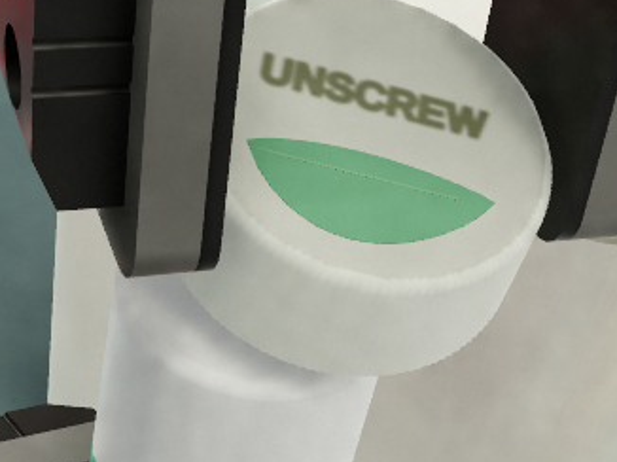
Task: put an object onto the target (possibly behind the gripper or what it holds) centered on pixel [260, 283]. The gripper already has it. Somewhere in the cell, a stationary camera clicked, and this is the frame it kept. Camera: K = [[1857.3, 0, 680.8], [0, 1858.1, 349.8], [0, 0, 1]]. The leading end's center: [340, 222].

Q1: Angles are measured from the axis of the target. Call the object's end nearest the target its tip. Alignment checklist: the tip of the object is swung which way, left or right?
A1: left
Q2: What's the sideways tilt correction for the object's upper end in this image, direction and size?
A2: Left, 5°
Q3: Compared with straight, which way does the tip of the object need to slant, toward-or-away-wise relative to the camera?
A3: Toward the camera
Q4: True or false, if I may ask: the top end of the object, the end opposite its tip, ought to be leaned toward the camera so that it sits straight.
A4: False
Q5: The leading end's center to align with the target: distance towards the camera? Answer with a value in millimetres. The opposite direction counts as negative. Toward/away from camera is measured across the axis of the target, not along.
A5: 4.6
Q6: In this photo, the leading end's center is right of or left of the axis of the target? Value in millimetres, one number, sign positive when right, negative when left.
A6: 5.7
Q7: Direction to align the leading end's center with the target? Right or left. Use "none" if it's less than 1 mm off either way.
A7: Left
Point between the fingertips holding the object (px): [362, 133]
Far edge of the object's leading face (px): [371, 90]
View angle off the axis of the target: 43°
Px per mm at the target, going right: 11.6
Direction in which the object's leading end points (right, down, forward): [-0.37, 0.50, 0.78]
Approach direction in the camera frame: [-0.30, 0.64, 0.70]
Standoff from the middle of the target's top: 5.0 mm
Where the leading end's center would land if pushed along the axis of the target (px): [331, 261]
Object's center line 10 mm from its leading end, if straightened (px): [360, 141]
